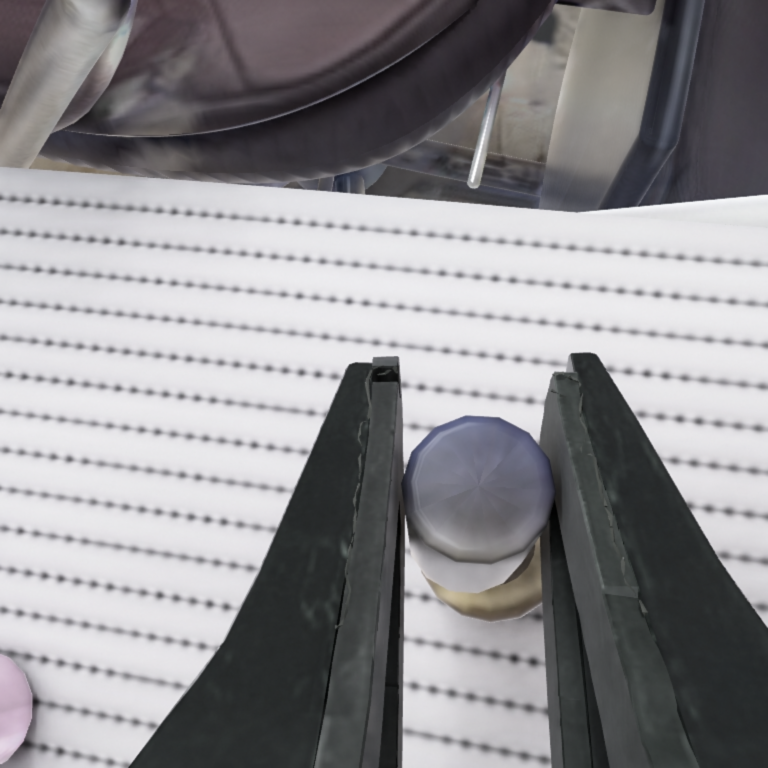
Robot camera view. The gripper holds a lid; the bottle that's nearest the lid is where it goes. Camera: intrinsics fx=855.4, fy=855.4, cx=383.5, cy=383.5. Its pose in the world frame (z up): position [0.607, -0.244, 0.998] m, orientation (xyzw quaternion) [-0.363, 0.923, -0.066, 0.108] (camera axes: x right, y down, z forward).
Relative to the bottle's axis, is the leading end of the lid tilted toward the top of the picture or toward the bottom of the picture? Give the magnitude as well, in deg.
down, 4.5°
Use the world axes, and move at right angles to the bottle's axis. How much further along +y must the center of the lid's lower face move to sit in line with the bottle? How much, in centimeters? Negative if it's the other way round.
-0.15
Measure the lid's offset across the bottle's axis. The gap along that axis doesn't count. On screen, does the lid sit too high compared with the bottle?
Yes
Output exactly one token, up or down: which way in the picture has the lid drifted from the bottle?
up
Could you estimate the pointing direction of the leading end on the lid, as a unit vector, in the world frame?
[0.01, 0.11, -0.99]
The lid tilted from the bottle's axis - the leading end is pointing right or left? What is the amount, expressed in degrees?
left, 4.8°
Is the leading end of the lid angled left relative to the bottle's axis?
yes
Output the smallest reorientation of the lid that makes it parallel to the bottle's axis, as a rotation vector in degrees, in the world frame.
[-7, 0, 0]
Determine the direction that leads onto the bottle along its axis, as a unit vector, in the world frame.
[0.00, 0.00, -1.00]
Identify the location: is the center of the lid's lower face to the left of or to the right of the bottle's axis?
left
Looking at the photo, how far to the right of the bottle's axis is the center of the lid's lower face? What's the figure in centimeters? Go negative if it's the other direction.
-0.30
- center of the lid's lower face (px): (467, 533)
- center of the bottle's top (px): (490, 540)
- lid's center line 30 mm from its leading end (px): (475, 500)
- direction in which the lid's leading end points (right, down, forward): [0.07, 0.28, 0.96]
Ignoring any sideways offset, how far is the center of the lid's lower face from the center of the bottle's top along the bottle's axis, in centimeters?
Unclear from nearly end-on: probably 0.00 to 0.60 cm. A side view would settle it.
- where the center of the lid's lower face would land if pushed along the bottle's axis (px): (468, 534)
